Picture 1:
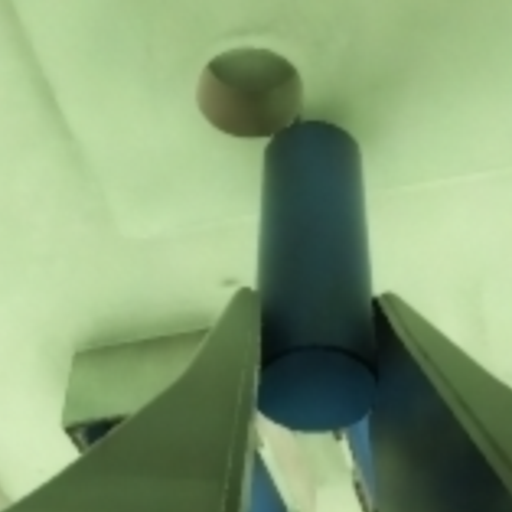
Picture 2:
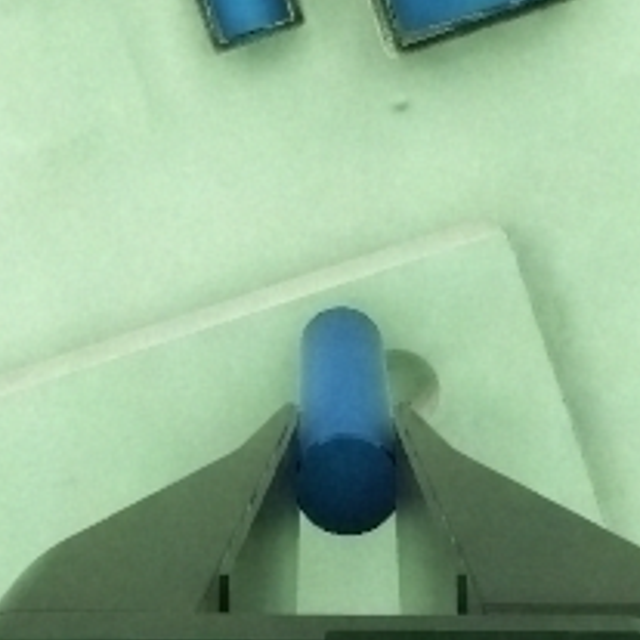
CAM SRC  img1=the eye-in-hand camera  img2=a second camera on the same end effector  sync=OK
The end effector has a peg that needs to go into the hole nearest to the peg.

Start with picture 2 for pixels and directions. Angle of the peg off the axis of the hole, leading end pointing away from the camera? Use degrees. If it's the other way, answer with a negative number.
-3
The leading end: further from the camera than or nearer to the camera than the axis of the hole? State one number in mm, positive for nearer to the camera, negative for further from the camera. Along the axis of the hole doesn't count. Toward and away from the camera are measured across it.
11.1
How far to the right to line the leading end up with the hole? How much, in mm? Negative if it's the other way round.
9.8
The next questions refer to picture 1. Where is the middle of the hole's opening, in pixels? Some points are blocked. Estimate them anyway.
(249, 94)
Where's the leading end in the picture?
(312, 161)
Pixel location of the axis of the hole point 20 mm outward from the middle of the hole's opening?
(243, 172)
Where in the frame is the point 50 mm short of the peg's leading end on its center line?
(315, 393)
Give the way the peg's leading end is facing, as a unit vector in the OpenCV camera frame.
[-0.05, -0.67, 0.74]
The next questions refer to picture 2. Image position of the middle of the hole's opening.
(396, 392)
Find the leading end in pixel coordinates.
(341, 346)
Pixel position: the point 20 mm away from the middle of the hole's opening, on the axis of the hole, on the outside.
(403, 438)
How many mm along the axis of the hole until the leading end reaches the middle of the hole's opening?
2.7 mm
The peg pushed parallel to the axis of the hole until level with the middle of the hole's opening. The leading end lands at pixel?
(341, 341)
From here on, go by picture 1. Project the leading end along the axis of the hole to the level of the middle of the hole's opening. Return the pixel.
(312, 151)
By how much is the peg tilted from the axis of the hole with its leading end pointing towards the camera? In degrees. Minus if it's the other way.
-3
